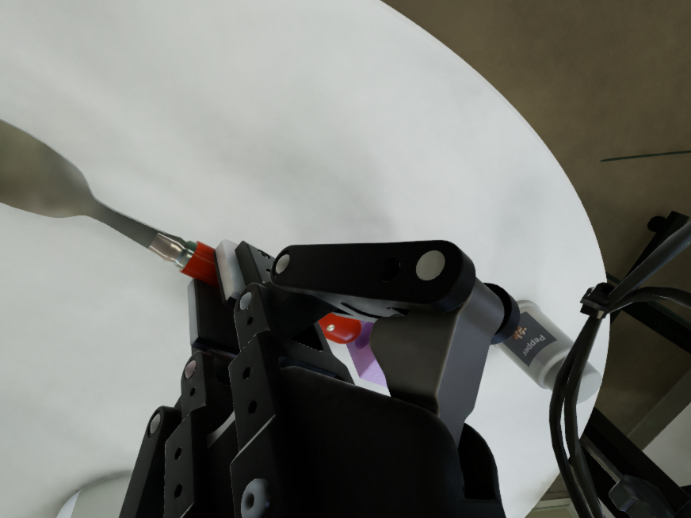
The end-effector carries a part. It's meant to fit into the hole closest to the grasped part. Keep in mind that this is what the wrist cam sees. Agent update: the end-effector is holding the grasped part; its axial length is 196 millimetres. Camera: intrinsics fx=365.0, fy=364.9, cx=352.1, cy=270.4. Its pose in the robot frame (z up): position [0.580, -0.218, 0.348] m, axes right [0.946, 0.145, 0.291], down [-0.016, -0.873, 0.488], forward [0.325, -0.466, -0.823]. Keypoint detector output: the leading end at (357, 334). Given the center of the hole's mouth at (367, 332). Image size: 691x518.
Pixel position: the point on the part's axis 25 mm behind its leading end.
(320, 317)
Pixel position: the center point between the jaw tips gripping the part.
(227, 271)
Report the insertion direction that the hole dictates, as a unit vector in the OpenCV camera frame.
[0.76, 0.41, 0.51]
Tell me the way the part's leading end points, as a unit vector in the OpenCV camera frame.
[0.71, 0.42, 0.56]
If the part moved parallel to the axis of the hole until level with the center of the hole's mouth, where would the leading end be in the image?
(360, 335)
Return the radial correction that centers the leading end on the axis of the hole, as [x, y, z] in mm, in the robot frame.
[2.1, 3.9, 2.7]
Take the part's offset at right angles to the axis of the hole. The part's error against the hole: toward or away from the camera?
Away
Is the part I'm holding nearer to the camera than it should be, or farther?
It's farther than it should be.
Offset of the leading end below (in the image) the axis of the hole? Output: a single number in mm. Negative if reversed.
+3
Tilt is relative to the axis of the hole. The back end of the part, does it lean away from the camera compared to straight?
No
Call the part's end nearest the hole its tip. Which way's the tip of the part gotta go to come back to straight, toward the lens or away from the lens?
Toward
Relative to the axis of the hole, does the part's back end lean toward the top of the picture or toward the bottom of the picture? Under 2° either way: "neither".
neither
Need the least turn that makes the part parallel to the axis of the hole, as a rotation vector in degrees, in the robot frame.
[-1, -3, 3]
